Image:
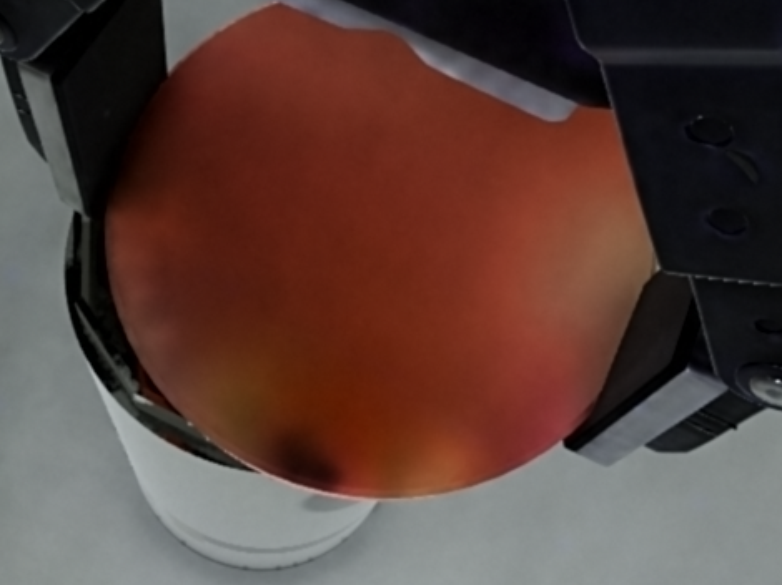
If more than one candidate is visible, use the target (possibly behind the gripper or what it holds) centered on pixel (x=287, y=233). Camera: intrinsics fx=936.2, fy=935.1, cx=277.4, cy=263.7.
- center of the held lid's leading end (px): (373, 240)
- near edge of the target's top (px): (237, 442)
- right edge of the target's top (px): (501, 280)
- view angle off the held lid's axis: 21°
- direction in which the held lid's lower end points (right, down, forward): [0.02, 0.32, 0.95]
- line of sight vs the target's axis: 27°
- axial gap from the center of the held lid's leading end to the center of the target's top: 0.8 cm
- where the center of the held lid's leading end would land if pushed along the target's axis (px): (366, 262)
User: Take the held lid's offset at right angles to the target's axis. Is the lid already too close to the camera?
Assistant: Yes
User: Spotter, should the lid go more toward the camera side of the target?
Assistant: No
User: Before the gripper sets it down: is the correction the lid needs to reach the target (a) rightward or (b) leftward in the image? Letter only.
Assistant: b
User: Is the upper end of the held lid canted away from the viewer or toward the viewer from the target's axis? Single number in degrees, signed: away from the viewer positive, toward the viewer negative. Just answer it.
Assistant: -6
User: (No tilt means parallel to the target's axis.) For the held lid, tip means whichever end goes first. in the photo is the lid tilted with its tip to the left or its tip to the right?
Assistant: right
